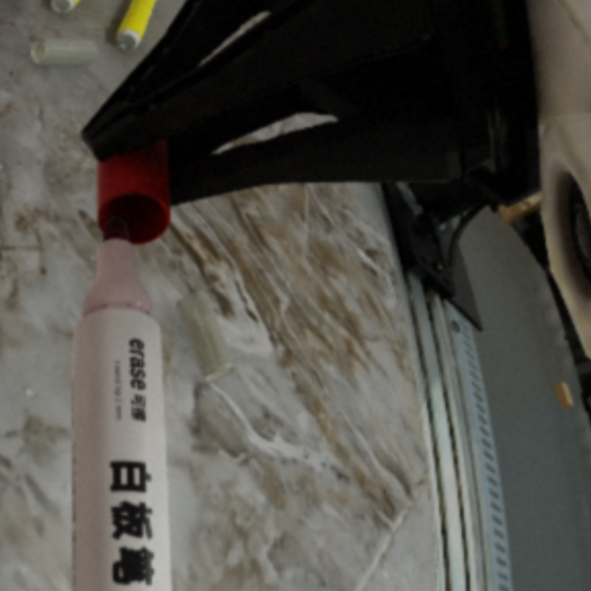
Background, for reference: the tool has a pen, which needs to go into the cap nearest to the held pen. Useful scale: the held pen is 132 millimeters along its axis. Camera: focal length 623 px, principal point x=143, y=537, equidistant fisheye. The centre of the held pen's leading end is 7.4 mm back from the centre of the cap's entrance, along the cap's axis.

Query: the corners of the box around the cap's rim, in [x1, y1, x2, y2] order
[102, 194, 165, 242]
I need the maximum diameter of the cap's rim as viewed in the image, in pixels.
63 px
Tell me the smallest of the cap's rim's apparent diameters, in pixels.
47 px
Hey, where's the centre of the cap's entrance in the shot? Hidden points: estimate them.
x=133, y=219
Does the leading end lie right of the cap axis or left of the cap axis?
Left
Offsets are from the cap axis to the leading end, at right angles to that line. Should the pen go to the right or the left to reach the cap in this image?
The right
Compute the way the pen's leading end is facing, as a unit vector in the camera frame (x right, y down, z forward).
[-0.03, -0.98, 0.20]
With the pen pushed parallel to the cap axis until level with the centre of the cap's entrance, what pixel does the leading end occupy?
x=115, y=198
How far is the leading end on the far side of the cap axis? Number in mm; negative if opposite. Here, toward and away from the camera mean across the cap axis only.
-6
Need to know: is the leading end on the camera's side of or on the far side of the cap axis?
Camera's side
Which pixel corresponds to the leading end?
x=115, y=219
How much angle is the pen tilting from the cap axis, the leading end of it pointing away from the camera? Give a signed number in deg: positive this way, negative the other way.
-10
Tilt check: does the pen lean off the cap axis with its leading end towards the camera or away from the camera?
Towards
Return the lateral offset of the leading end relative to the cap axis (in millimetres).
7 mm
